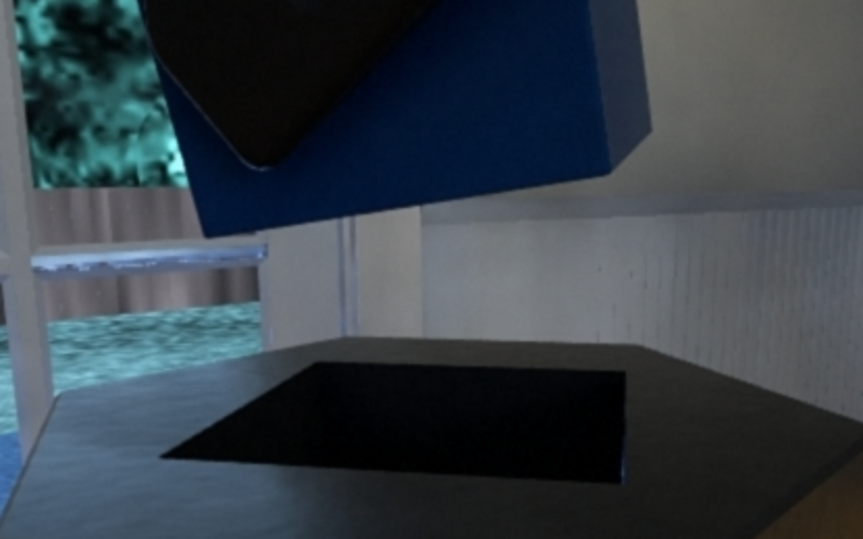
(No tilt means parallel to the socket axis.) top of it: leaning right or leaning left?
left
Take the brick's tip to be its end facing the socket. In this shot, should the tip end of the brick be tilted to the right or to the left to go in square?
It should be tilted to the left.
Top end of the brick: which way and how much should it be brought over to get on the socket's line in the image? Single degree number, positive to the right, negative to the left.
10°
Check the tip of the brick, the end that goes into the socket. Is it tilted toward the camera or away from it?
Away from it
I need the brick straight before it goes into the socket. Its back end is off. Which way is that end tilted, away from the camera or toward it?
Toward the camera.
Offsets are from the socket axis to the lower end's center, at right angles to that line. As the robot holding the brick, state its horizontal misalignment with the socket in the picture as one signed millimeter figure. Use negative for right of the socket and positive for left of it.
-2.3 mm
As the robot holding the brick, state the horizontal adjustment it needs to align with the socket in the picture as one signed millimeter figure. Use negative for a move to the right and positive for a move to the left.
+2.3 mm
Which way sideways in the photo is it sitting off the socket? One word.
right
